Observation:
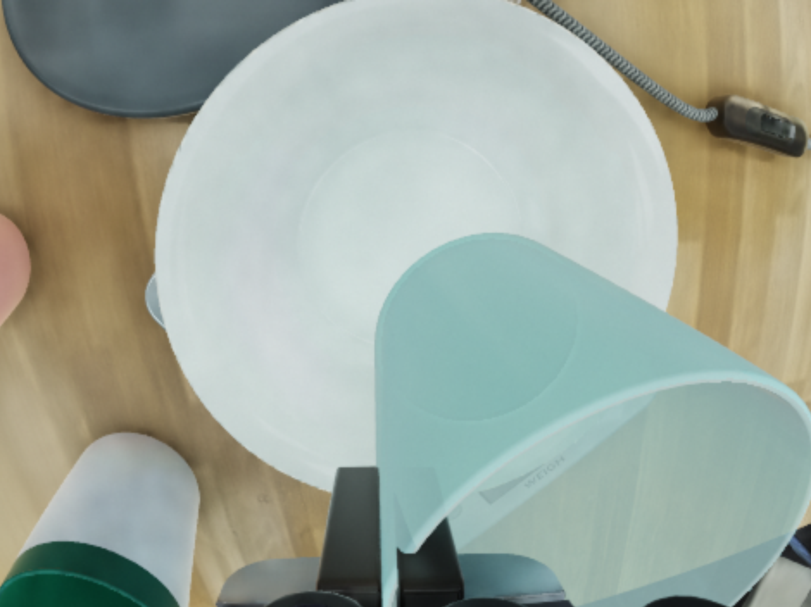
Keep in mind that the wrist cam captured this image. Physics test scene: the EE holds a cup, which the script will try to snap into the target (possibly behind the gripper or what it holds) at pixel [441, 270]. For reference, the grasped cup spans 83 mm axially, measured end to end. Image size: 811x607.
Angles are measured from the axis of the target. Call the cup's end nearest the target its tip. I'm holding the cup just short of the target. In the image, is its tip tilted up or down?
Up
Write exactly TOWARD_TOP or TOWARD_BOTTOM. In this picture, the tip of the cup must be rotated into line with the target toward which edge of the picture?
TOWARD_BOTTOM
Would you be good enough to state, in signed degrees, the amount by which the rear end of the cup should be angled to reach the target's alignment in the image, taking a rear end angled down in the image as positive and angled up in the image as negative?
-8°
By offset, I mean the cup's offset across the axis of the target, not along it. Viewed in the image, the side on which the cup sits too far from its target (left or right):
Right
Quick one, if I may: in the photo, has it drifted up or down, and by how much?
Down, 13.8 mm
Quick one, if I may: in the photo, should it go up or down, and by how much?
Up, 13.8 mm
